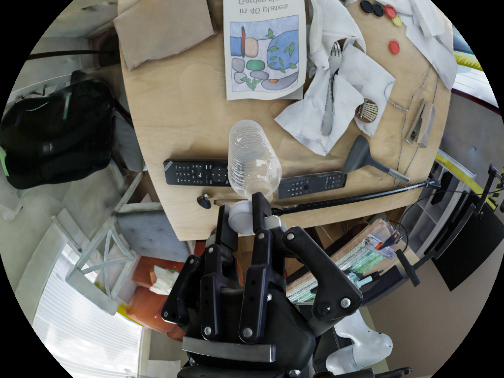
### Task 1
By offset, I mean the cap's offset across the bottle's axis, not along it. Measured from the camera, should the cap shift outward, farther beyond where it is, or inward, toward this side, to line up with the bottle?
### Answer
Outward
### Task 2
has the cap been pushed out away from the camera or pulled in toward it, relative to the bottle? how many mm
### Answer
pulled in toward the camera, 2 mm
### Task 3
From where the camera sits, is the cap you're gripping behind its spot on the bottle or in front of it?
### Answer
In front
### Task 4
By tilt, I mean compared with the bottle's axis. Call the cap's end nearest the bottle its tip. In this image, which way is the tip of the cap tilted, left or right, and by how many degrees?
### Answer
Right, 11 degrees
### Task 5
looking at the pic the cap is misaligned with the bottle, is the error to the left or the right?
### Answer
to the left
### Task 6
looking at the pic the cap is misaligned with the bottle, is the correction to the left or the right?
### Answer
to the right
